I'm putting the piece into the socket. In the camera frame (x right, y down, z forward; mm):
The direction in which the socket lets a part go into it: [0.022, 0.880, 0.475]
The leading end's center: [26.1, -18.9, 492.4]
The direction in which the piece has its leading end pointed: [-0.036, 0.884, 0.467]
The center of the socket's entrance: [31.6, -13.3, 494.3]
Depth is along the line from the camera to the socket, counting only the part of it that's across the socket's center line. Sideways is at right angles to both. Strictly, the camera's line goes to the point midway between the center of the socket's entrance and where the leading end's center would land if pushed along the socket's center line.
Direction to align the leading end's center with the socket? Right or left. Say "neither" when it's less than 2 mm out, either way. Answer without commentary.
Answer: Right
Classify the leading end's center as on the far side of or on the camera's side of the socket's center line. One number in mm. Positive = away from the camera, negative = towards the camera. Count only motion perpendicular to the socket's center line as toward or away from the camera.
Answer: 0.7
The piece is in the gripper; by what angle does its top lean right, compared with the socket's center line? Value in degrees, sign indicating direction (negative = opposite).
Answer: 3
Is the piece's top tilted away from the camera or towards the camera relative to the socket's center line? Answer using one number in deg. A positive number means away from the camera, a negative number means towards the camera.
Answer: 1
